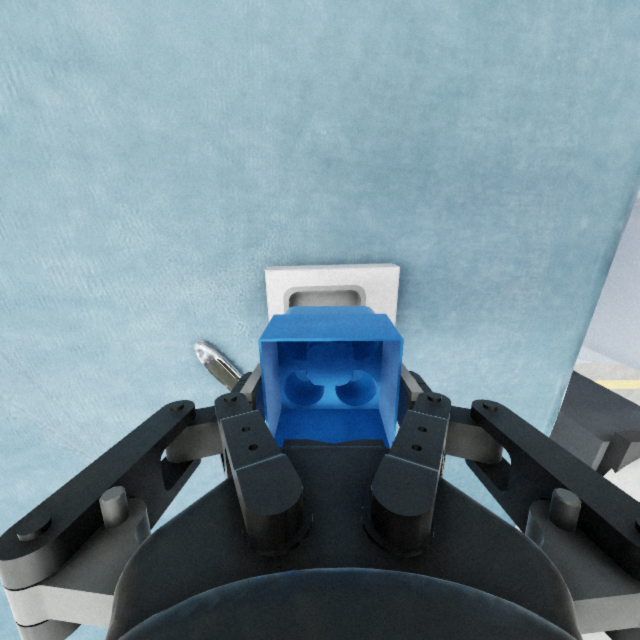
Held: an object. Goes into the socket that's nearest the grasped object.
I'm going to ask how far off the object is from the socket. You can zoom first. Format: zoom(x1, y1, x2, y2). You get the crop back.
zoom(180, 240, 400, 460)
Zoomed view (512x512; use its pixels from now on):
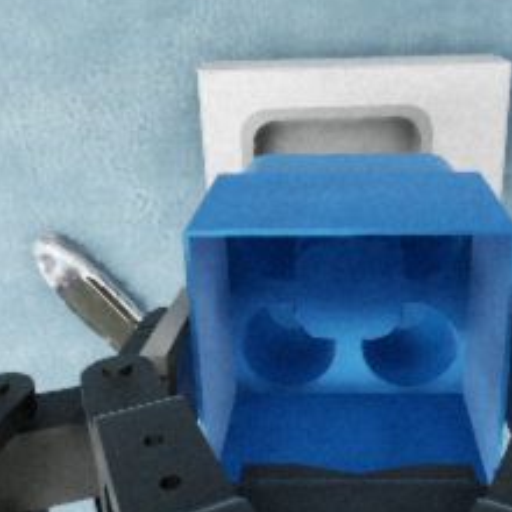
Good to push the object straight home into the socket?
Not yet. Tilt the object's back end 5° right and 2° away from the camera, pivoting on its leading end. Move the object 1.6 mm right and 5.8 mm away from the camera. Then slide it straight in.
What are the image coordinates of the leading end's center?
(347, 254)
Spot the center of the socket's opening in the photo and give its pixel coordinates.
(338, 198)
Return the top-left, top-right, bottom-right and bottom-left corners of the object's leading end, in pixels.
(237, 154), (458, 152), (448, 345), (249, 345)
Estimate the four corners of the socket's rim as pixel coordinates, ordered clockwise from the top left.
(251, 120), (421, 115), (416, 268), (259, 276)
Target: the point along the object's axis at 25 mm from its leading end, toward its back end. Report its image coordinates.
(348, 296)
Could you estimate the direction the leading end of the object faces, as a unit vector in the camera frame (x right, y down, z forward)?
[0.02, -0.32, 0.95]
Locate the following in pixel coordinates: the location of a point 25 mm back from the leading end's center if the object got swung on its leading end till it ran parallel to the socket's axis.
(359, 297)
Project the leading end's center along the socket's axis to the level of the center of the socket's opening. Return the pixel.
(330, 185)
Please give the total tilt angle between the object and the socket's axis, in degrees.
6
